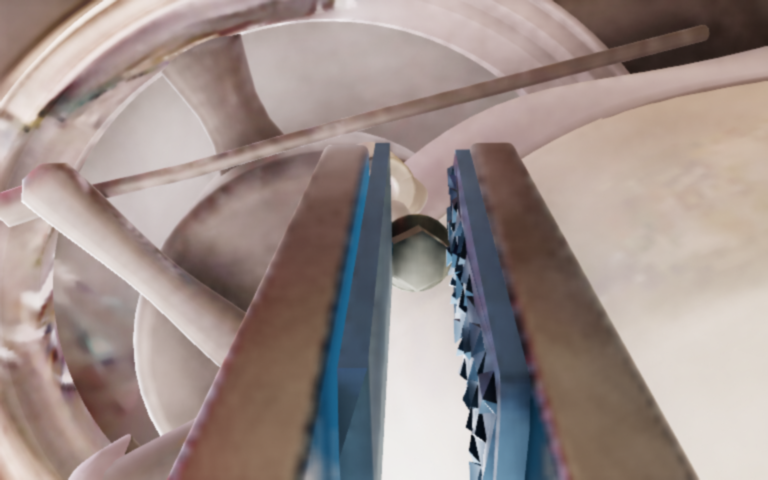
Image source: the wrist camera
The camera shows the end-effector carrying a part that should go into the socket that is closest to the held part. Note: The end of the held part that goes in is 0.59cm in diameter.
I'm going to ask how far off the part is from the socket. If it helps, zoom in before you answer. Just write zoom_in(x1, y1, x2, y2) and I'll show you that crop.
zoom_in(330, 150, 450, 270)
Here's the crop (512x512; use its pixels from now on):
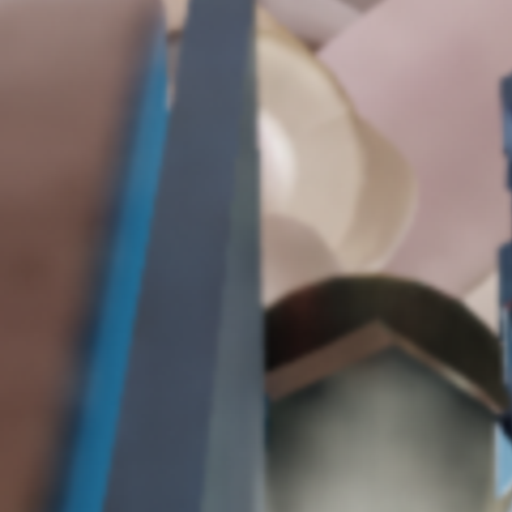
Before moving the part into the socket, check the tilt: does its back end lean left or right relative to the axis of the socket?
Left
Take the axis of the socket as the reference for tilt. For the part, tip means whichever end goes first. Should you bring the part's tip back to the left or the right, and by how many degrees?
The left, 2°
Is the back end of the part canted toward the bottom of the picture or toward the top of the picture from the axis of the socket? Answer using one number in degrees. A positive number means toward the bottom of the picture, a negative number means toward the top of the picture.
-2
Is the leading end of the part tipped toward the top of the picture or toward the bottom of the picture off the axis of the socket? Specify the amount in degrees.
Down, 2°
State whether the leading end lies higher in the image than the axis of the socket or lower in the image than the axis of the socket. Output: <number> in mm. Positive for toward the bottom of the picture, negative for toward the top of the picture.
2.9
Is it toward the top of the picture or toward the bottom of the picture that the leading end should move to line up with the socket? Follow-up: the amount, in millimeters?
Up, 2.9 mm
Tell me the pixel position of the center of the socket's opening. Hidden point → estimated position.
(220, 171)
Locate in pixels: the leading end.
(271, 273)
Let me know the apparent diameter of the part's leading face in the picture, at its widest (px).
127 px
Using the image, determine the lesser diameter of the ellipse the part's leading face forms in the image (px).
121 px
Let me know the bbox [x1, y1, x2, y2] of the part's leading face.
[209, 212, 333, 334]
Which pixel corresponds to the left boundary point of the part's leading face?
(207, 274)
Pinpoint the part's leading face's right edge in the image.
(334, 272)
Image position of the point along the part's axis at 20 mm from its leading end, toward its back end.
(317, 358)
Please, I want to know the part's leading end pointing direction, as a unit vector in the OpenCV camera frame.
[-0.08, -0.21, 0.97]
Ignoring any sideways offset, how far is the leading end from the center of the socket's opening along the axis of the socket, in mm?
Unclear when looking along the axis: probably 7 to 23 mm. A side view would help.
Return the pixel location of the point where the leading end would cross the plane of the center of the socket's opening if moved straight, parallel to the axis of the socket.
(242, 226)
